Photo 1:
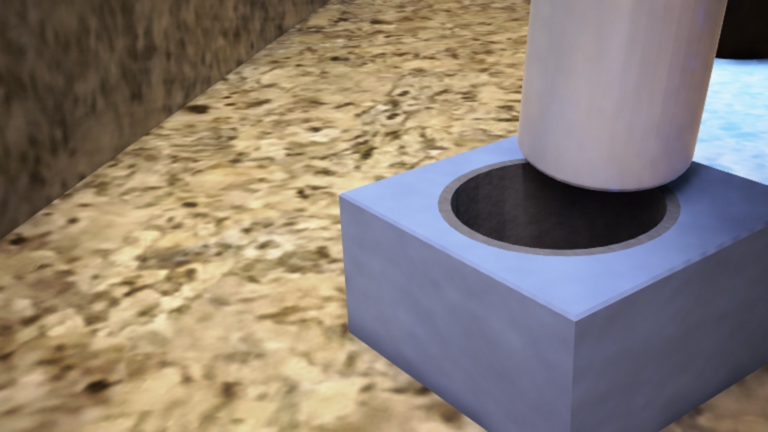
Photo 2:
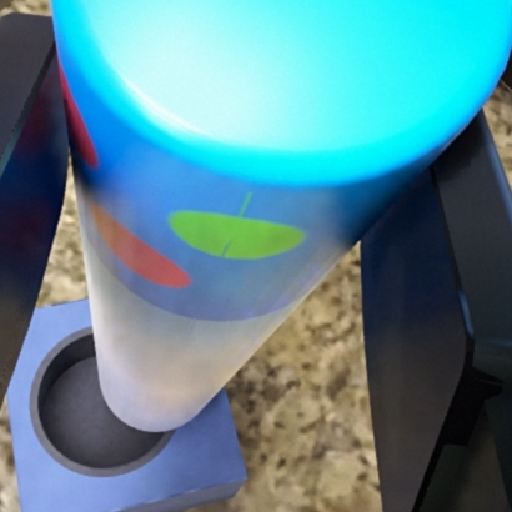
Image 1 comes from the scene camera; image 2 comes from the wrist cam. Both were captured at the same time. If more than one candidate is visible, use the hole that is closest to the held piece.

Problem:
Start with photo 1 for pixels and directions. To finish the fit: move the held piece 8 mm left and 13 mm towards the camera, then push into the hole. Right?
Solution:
Not yet. Swing the held piece's tail end 4 deg left and 8 deg away from the camera, pivoting on its leading end. Then make that move, and slide it straight in.
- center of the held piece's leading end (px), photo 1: [603, 149]
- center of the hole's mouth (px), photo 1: [556, 200]
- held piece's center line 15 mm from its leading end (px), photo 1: [612, 80]
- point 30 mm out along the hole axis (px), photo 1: [561, 47]
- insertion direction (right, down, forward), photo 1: [0.05, 0.90, 0.42]
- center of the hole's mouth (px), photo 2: [106, 397]
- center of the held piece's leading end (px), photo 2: [157, 371]
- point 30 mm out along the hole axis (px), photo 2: [107, 367]
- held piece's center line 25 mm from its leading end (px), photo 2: [159, 359]
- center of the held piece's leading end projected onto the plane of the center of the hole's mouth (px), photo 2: [156, 377]
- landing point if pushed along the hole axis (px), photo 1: [601, 175]

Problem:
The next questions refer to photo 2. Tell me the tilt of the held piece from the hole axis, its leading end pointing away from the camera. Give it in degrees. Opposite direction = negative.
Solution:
9

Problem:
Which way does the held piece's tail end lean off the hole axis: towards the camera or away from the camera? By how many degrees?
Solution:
towards, 9 deg
